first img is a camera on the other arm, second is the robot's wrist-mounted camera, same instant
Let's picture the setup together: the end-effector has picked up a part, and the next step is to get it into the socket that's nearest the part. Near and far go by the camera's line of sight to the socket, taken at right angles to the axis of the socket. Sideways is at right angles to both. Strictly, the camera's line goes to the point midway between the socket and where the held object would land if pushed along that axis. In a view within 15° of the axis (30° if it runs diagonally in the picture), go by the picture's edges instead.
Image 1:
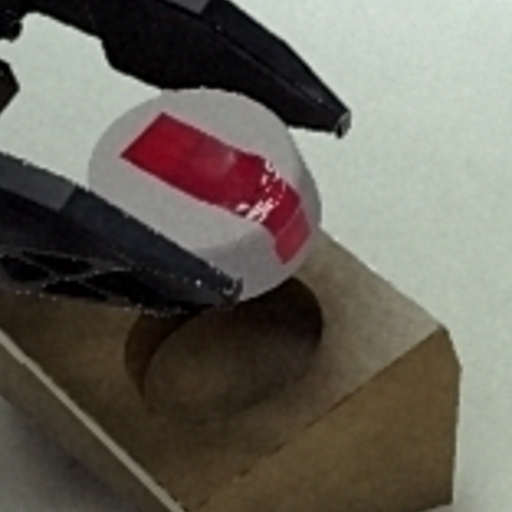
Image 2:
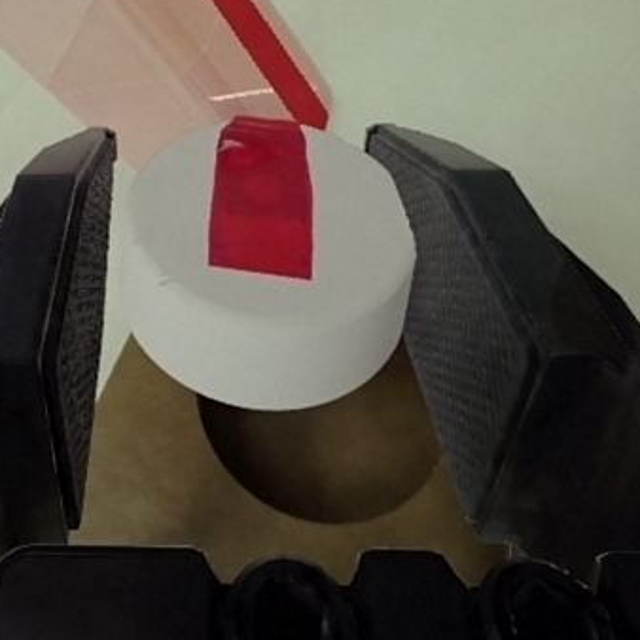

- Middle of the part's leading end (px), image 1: [215, 216]
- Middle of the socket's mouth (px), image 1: [223, 338]
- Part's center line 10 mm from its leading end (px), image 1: [200, 184]
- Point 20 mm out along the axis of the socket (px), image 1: [184, 270]
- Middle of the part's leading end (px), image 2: [260, 276]
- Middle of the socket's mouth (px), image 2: [320, 379]
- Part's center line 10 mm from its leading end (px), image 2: [266, 227]
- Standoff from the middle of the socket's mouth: 26.9 mm
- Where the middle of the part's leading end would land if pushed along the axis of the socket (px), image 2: [262, 355]
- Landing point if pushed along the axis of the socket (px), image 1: [265, 312]
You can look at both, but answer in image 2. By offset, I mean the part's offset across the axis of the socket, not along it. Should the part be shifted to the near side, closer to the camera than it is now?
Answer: Yes
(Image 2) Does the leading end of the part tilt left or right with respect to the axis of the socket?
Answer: Left
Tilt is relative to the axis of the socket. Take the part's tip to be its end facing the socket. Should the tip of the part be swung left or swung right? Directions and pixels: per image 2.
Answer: It should be swung right.
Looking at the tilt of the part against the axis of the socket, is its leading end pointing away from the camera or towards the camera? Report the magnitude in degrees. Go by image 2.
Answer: 11.7° towards
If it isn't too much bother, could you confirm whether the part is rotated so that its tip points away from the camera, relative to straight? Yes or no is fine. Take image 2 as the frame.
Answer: No
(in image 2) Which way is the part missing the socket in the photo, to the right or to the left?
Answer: It's missing it to the left.
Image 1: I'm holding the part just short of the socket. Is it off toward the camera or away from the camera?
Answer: It's off away from the camera.
